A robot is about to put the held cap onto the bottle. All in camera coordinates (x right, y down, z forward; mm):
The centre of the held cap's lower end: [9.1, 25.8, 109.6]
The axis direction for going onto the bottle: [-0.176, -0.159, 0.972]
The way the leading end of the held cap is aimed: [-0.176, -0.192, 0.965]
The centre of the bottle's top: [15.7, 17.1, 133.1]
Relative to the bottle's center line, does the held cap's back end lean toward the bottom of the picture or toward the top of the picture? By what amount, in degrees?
1.9 degrees down
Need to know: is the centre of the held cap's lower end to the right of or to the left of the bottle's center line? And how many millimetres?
10.8 mm left
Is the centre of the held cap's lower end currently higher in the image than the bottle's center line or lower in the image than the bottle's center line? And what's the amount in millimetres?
4.8 mm lower
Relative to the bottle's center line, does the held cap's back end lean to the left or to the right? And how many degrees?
0.1 degrees right
